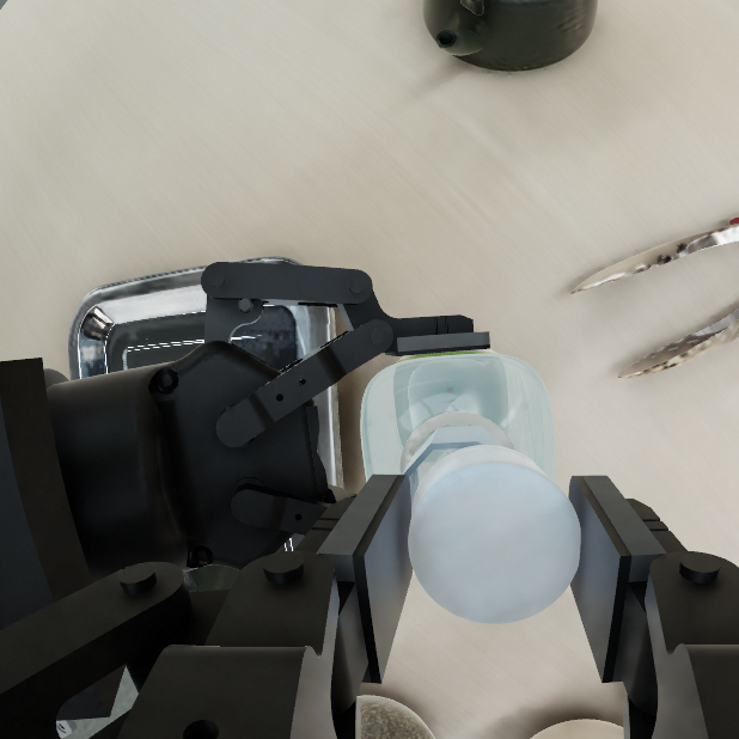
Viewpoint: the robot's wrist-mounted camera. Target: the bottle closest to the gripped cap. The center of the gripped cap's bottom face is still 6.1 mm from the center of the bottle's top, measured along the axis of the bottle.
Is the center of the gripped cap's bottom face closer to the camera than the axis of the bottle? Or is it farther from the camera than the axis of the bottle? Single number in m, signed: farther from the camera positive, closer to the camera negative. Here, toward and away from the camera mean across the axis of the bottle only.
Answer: 0.002

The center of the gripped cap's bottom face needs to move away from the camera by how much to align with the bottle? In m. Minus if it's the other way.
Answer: -0.002

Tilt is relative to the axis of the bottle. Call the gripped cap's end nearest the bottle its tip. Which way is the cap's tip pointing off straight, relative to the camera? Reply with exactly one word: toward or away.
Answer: away
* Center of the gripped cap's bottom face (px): [486, 518]
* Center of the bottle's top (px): [457, 497]
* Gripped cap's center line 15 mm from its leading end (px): [486, 541]
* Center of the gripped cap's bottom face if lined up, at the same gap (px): [456, 507]
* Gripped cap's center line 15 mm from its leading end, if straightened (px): [485, 548]
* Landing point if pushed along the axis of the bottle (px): [486, 507]
